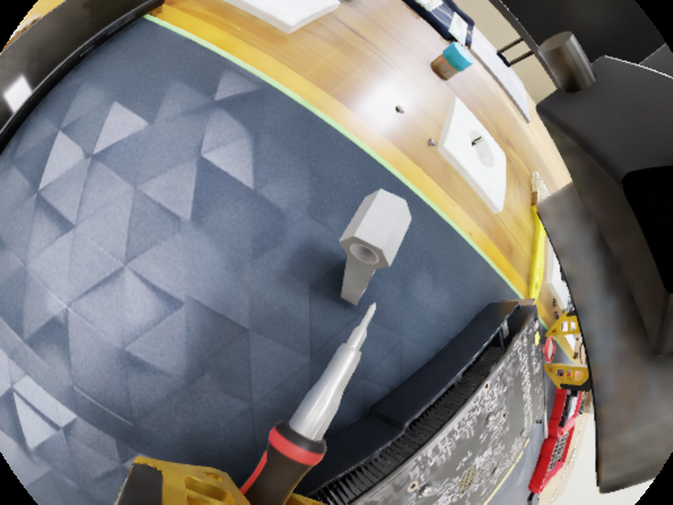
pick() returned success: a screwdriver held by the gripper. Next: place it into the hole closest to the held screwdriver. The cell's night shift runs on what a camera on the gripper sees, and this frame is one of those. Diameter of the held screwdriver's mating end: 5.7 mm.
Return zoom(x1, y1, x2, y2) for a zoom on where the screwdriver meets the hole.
zoom(260, 220, 470, 430)
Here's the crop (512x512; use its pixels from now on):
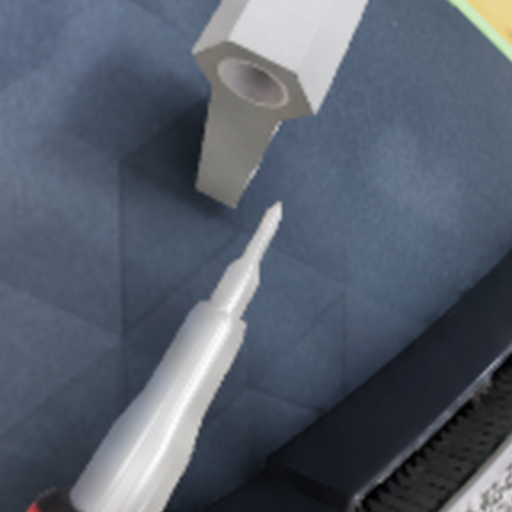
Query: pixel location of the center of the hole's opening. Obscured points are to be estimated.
(252, 84)
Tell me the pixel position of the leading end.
(280, 201)
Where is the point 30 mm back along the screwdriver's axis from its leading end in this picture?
(160, 426)
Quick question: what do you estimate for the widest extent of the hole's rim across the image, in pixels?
69 px
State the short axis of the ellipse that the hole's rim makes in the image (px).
31 px
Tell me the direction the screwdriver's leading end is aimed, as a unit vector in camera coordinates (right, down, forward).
[0.47, -0.78, 0.41]
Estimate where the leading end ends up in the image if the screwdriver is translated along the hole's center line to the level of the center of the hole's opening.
(310, 138)
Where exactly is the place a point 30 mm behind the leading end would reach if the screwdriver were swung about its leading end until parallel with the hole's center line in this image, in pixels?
(162, 427)
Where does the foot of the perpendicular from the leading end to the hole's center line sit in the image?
(217, 149)
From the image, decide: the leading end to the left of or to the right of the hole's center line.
right
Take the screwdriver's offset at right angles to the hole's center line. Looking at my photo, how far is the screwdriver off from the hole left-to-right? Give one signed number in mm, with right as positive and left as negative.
+9.3 mm
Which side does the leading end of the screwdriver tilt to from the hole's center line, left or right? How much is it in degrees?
right, 1°
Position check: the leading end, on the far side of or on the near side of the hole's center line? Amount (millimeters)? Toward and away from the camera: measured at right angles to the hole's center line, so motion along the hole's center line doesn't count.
far side, 6.3 mm
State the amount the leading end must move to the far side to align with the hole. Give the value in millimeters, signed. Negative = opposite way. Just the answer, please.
-6.3
